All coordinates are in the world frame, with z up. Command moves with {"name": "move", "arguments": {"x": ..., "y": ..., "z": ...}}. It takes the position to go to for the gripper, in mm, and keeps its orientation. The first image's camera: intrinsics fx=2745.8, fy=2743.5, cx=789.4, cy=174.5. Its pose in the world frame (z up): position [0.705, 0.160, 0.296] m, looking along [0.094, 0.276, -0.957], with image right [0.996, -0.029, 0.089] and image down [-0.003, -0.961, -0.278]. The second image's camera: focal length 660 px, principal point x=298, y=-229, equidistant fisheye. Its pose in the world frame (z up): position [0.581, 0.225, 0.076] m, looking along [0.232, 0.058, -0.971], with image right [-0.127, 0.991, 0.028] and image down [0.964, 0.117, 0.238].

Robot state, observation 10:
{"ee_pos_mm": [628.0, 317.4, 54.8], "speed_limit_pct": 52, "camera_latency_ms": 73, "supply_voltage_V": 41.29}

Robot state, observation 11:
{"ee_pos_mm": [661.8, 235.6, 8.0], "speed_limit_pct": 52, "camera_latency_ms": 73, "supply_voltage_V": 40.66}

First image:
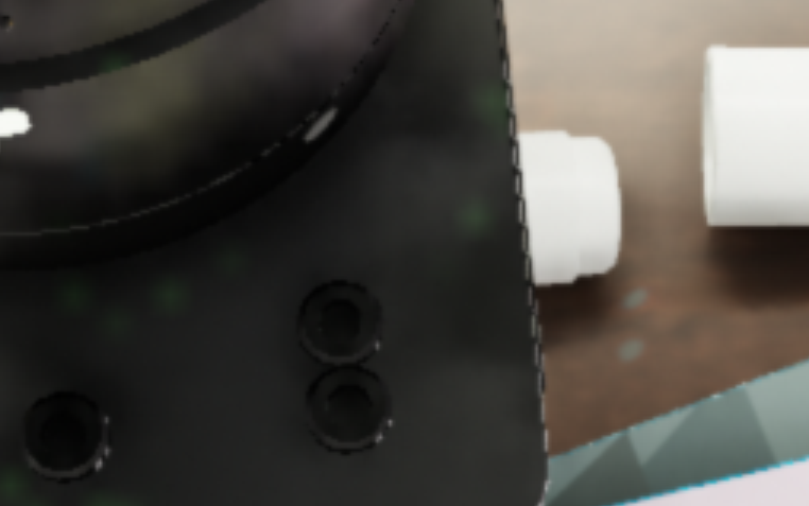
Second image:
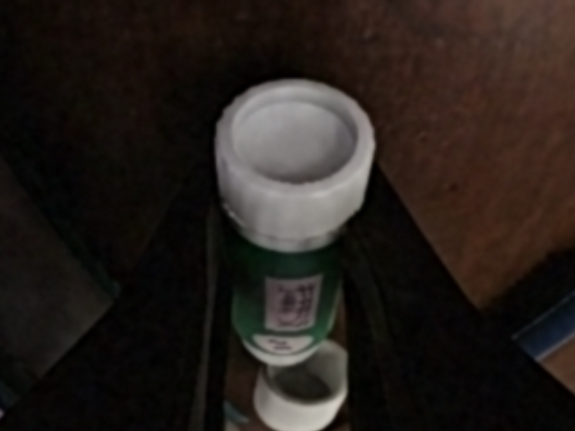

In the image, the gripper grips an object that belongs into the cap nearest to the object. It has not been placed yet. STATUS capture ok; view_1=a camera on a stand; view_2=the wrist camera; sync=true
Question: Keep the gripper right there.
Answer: {"name": "move", "arguments": {"x": 661.8, "y": 235.6, "z": 8.0}}
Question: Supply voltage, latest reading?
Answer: 40.66 V
